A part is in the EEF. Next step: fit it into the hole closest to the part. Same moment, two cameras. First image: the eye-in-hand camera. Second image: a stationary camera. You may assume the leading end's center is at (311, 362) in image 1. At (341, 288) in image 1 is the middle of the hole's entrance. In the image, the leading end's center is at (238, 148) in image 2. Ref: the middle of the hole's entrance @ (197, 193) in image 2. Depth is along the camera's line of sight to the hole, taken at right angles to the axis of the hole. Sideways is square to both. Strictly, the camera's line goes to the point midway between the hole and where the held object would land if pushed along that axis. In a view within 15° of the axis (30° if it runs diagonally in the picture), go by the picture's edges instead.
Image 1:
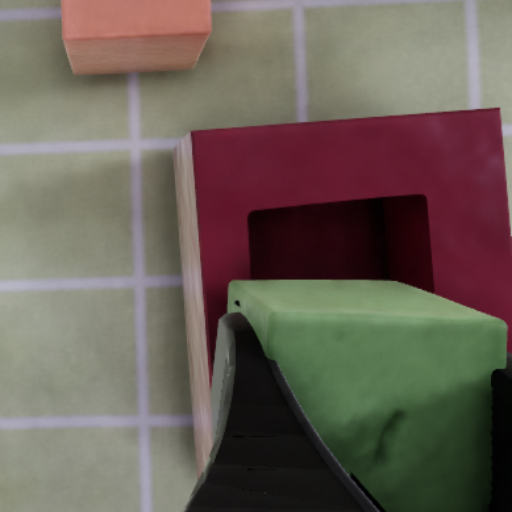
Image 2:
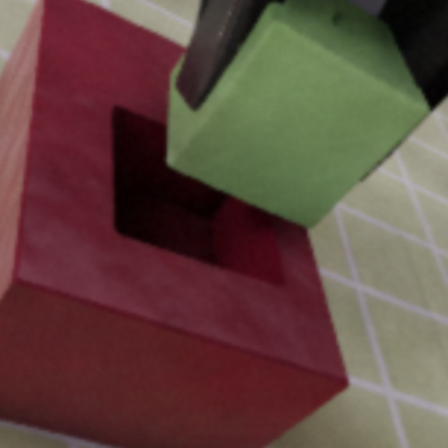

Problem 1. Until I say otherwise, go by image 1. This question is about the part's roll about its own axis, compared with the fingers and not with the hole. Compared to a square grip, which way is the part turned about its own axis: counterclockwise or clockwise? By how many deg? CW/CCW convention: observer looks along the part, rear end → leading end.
1 degree clockwise
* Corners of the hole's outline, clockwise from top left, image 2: (111, 101), (260, 164), (290, 293), (113, 231)
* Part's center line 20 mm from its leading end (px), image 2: (295, 80)
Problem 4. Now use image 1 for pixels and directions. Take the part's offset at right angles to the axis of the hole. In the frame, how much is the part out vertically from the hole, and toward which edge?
16.7 mm, toward the bottom edge
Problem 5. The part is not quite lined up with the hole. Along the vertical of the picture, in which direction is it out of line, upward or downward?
Downward
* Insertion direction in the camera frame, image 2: [-0.48, 0.63, 0.61]
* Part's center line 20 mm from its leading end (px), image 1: (349, 393)
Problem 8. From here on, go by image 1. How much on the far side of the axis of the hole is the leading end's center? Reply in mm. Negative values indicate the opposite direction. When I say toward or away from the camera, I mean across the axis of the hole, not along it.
-0.1
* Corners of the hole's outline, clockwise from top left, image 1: (244, 206), (426, 193), (441, 372), (257, 383)
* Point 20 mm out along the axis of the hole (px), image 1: (383, 303)
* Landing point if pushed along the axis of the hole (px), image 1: (303, 357)
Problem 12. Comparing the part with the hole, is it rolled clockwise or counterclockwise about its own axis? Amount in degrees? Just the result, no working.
6 degrees clockwise
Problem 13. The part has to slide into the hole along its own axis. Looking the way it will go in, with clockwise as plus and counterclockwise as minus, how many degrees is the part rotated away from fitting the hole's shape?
+6°
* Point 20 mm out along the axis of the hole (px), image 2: (254, 124)
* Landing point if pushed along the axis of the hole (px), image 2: (226, 163)
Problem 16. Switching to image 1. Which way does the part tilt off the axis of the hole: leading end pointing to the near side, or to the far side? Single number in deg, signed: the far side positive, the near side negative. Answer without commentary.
0
